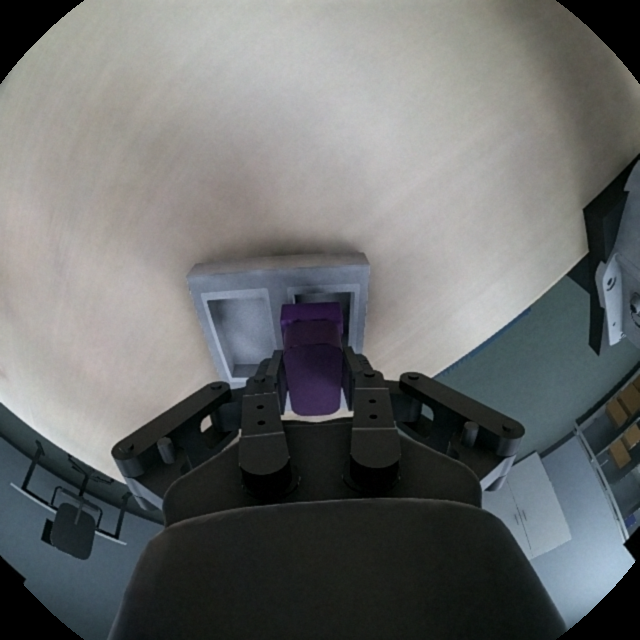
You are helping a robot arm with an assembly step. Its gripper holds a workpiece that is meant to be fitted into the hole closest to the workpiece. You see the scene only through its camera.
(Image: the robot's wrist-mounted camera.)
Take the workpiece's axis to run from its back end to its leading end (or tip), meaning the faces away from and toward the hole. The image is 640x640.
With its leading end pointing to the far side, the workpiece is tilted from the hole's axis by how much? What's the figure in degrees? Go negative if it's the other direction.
-1
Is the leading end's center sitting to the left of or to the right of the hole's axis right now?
left
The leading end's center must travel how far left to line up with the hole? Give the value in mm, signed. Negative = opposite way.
-8
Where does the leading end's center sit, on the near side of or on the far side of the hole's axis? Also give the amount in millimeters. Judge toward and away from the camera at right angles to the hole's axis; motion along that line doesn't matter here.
3 mm to the far side
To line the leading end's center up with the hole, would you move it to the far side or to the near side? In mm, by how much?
3 mm to the near side
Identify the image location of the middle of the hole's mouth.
(324, 339)
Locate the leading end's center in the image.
(312, 345)
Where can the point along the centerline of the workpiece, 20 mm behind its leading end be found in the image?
(313, 369)
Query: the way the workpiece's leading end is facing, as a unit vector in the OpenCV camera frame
[-0.06, -0.61, 0.79]
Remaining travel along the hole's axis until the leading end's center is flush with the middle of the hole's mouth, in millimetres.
2 mm
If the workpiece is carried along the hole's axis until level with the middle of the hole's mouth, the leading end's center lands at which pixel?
(312, 343)
